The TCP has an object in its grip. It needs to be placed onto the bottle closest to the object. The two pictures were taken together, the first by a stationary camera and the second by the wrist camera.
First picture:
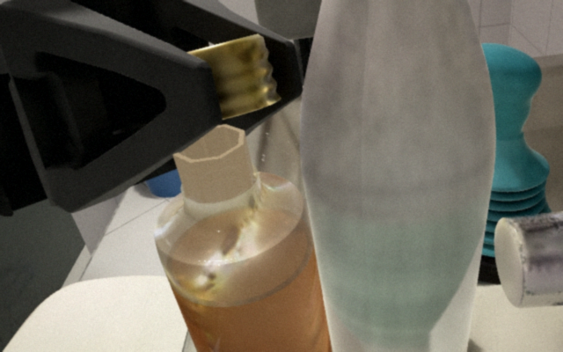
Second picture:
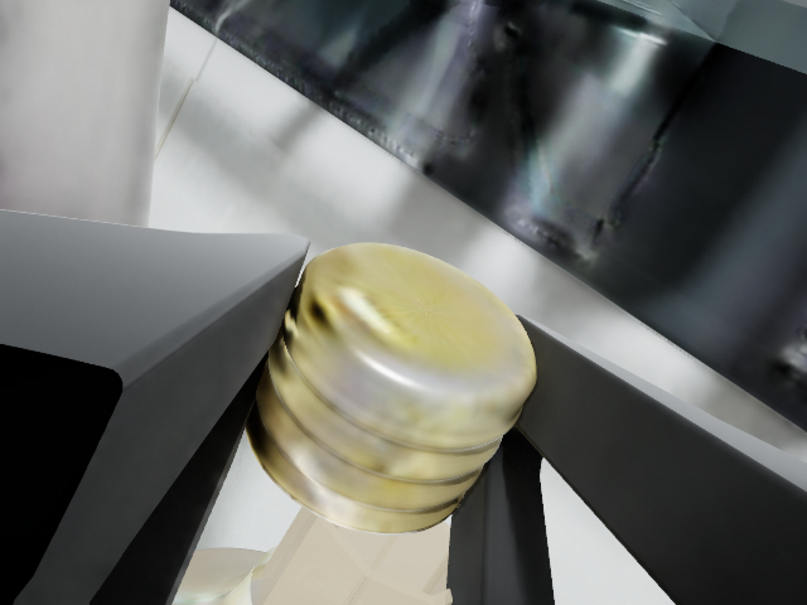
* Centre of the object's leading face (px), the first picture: (234, 110)
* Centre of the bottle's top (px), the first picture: (209, 142)
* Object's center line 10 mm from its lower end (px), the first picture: (224, 74)
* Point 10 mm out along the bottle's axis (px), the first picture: (200, 110)
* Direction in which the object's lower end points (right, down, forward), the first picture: [0.24, 0.93, 0.26]
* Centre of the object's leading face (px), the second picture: (361, 434)
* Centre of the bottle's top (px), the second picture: (396, 530)
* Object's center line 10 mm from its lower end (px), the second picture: (394, 368)
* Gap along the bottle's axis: 6.9 mm
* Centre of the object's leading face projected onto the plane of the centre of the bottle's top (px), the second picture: (331, 482)
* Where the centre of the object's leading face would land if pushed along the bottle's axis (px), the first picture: (239, 132)
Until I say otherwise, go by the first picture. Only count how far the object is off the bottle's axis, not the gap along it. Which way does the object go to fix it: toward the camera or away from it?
Toward the camera, 1.8 mm.
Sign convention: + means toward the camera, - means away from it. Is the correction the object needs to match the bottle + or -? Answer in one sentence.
The correction is +.
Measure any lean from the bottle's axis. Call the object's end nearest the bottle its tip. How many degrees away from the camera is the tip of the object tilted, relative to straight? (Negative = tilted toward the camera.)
-18°
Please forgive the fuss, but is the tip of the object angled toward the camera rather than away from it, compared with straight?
Yes
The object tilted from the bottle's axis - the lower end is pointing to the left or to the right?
Right
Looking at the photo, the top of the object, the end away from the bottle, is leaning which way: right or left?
left
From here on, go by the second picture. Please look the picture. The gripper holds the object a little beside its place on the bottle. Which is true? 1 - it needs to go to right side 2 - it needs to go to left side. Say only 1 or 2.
1
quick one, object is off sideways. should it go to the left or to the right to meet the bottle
to the right
